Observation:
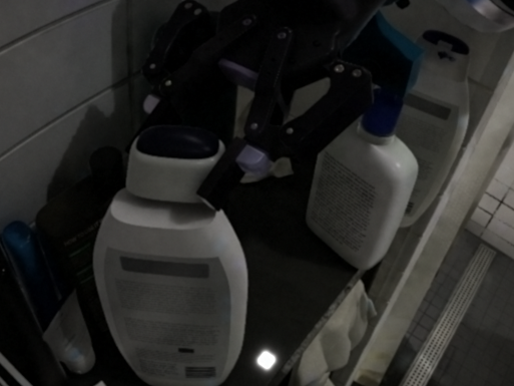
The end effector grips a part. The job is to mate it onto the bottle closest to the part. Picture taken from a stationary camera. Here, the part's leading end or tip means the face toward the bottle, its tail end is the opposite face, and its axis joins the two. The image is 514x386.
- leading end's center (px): (177, 182)
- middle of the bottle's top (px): (163, 205)
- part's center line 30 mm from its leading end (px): (177, 138)
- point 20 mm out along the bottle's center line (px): (161, 179)
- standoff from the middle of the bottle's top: 5.9 mm
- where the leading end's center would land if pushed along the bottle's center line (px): (178, 189)
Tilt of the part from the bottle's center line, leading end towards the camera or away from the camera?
towards
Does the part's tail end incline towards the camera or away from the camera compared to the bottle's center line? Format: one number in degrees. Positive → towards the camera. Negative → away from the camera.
-3
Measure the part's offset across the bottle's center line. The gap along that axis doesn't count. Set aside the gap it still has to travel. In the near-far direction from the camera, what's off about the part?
It's too far from the camera.
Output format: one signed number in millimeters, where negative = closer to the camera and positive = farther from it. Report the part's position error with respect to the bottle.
11.9
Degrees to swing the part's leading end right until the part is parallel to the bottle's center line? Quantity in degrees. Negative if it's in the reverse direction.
1
